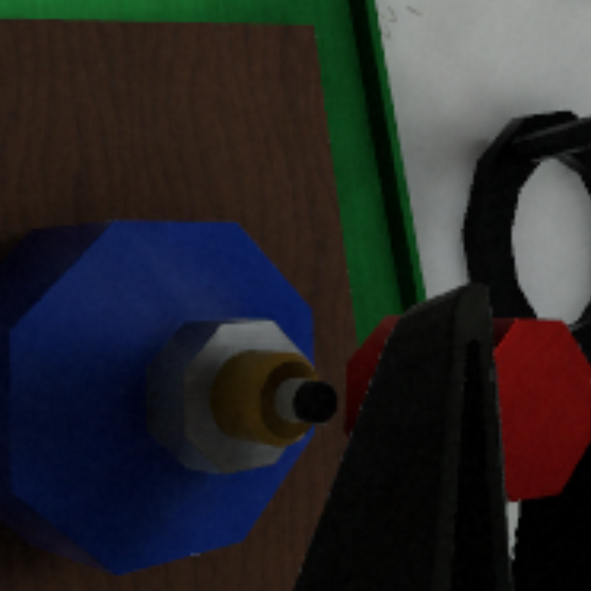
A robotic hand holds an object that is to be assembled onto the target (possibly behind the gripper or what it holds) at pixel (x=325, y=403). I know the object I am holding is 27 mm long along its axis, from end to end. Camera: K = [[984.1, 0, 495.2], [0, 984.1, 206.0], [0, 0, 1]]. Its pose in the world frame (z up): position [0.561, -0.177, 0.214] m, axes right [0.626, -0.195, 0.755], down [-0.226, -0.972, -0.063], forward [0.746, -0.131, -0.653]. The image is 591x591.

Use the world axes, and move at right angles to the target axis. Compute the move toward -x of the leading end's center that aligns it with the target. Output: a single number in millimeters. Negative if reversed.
3

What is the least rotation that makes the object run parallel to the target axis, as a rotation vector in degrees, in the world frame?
[0, 2, 0]

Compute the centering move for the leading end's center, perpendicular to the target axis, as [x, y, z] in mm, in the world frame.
[-2.9, -1.5, 0.0]

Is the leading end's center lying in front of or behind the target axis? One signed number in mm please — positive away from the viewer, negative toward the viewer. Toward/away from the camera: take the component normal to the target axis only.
2
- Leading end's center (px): (405, 394)
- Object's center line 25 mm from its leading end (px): (528, 406)
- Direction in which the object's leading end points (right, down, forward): [-0.73, 0.06, 0.68]
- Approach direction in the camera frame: [-0.76, 0.06, 0.65]
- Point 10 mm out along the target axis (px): (366, 407)
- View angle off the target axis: 40°
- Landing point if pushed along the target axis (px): (337, 388)
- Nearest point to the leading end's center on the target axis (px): (394, 410)
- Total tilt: 2°
